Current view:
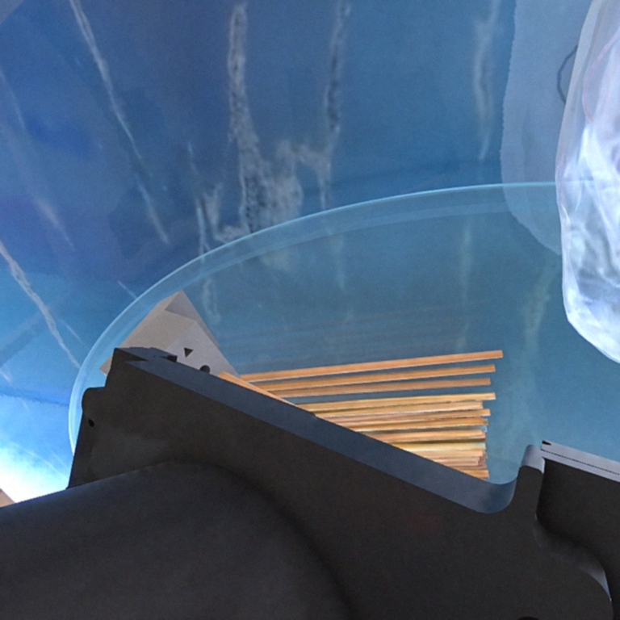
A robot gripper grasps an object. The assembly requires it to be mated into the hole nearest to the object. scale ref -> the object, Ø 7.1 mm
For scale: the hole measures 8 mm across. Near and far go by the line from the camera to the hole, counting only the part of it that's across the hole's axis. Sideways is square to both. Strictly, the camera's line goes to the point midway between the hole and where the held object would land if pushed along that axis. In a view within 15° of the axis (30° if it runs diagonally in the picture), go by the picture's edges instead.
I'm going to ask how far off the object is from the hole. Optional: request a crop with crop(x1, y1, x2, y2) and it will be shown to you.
crop(170, 330, 270, 430)
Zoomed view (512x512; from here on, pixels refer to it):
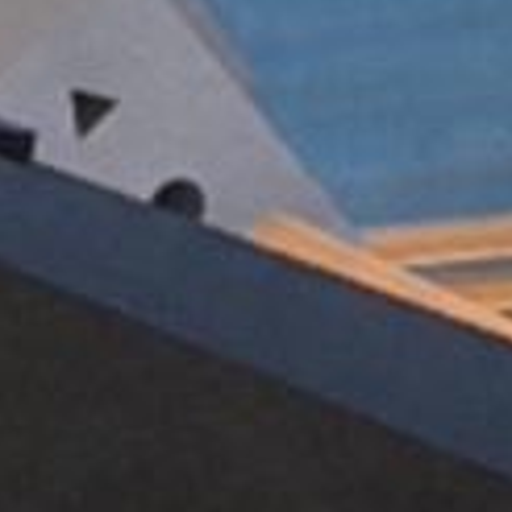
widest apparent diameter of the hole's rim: 67 px
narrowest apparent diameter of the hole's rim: 53 px

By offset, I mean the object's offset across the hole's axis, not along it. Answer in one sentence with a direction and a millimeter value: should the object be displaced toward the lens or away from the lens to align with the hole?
It should be displaced 3.2 mm toward the lens.
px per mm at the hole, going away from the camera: 6.7
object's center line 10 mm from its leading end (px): (313,261)
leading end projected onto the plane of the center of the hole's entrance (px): (201,207)
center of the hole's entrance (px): (176,209)

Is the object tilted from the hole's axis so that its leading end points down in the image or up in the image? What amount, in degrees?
0°
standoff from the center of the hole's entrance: 15.1 mm
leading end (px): (267,239)
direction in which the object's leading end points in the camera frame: [-0.70, -0.15, 0.70]
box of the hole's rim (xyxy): [146, 178, 204, 240]
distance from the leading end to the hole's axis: 3.6 mm
